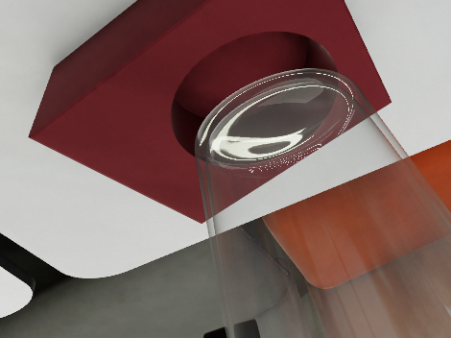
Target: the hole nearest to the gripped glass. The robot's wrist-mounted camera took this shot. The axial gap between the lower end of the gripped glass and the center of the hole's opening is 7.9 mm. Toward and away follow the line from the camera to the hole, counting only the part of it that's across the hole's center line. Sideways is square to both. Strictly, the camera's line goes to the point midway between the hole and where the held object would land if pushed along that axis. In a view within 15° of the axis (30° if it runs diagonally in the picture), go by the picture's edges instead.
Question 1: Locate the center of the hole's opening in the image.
[258, 108]
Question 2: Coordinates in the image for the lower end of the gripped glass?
[276, 124]
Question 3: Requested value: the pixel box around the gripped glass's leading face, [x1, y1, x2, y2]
[196, 66, 352, 166]
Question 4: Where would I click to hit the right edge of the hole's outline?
[337, 70]
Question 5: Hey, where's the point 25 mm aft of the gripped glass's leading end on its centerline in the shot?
[298, 175]
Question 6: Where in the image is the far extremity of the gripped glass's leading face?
[292, 155]
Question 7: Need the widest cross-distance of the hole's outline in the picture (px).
175
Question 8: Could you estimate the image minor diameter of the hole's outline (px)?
124
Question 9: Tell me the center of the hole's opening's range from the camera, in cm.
14.9 cm
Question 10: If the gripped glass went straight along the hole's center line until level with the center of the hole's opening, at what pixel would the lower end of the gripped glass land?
[271, 112]
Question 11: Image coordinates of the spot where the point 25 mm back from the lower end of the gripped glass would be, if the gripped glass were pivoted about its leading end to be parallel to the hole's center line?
[299, 169]
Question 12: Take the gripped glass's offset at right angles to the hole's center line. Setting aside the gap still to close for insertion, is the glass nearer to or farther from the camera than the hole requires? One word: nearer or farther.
farther
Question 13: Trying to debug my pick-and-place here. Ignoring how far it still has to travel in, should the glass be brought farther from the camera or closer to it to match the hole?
Closer
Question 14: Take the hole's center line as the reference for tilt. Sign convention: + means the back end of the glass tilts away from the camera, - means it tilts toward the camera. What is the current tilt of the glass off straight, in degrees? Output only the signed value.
+10
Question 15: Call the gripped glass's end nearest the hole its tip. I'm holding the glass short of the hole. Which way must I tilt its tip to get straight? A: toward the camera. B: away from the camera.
B
